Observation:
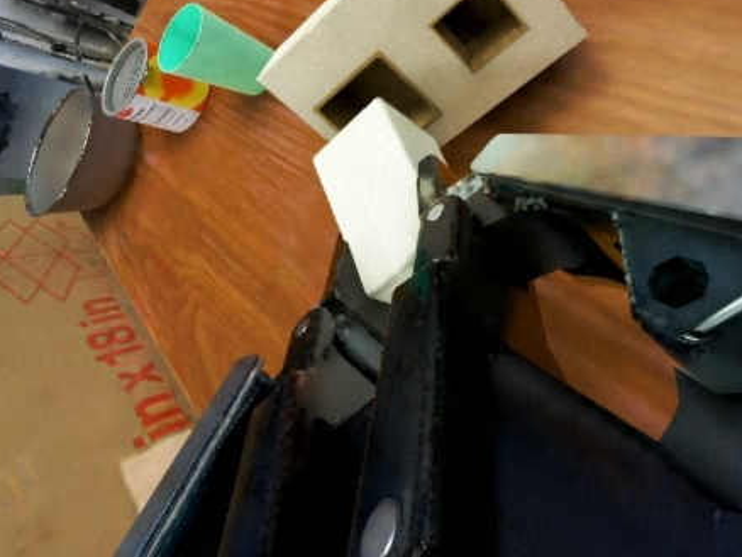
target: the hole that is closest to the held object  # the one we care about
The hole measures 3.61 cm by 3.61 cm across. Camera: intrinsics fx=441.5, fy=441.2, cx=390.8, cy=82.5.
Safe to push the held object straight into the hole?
Not yet. Tilt the held object's tail end 20° to the left and 8° nearer to the camera, pivoting on its leading end. Shift the held object 4 mm nearer to the camera. Then guide it straight in.

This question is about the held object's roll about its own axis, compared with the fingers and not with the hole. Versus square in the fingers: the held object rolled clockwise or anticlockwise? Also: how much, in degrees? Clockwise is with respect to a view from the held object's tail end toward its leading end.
Anticlockwise, 1°

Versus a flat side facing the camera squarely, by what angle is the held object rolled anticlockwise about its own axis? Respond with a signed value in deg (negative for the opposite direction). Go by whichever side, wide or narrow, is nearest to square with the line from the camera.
+25

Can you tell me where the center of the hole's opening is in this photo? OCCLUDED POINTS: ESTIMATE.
(377, 111)

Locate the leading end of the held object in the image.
(374, 146)

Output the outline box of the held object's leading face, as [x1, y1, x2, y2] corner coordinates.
[310, 94, 433, 191]

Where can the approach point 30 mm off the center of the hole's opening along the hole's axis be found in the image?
(374, 152)

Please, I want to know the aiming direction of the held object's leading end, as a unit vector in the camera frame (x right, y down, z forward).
[-0.32, -0.54, 0.78]

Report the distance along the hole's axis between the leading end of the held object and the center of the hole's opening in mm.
20 mm

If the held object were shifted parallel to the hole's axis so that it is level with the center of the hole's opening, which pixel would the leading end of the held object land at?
(377, 121)
